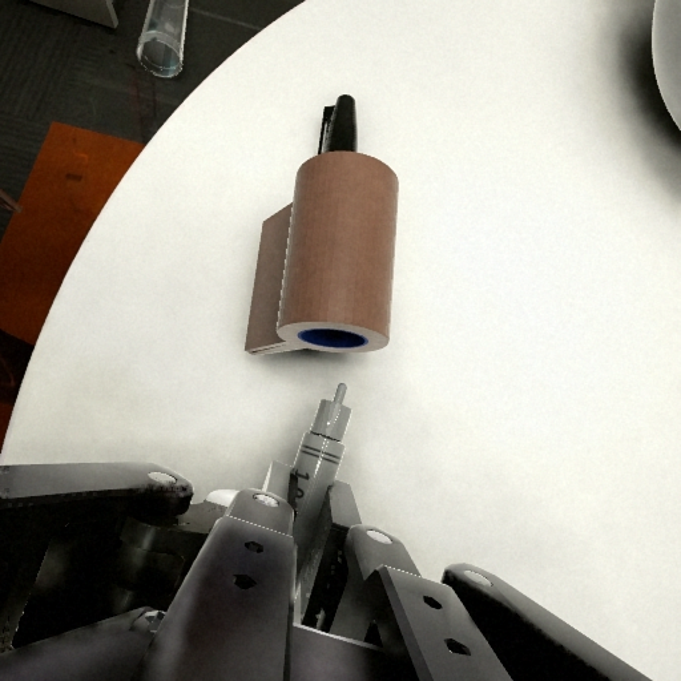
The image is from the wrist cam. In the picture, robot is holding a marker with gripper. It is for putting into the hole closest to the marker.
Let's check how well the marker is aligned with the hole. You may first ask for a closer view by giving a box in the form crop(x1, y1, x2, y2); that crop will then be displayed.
crop(190, 250, 490, 550)
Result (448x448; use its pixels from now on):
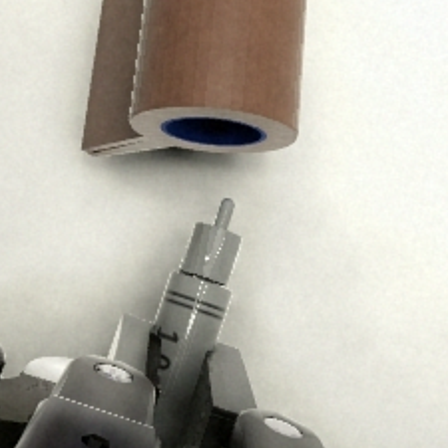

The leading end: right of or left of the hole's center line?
Right

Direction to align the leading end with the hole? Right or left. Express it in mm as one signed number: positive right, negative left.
-4.2

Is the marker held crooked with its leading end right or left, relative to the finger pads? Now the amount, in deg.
0 degrees

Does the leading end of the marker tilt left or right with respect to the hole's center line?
Right

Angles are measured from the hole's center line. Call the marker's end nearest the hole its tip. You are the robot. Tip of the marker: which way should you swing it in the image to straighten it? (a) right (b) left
b

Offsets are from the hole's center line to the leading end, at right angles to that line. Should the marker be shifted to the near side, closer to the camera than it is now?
Yes

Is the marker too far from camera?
Yes
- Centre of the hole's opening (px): [213, 132]
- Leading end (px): [229, 198]
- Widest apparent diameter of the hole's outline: 97 px
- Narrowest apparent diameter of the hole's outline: 25 px
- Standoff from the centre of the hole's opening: 10.8 mm
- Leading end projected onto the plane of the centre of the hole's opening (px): [234, 144]
